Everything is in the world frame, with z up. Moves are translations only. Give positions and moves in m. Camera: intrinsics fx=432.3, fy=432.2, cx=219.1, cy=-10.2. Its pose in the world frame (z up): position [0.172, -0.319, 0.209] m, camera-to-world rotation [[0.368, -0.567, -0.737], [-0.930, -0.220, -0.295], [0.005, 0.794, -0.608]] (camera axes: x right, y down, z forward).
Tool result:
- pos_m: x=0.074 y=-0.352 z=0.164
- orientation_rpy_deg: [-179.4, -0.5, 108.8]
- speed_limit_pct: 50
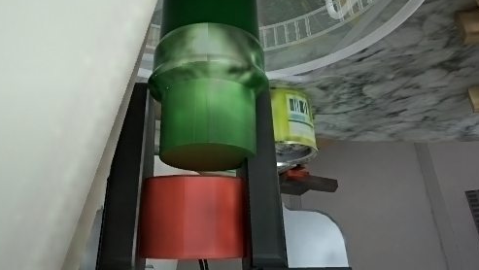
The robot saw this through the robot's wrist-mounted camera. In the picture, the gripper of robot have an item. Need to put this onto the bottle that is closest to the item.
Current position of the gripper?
x=0.074 y=-0.352 z=0.164
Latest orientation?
[-179.4, -0.5, 108.8]
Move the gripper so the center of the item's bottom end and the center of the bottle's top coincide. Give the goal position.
x=0.083 y=-0.352 z=0.162
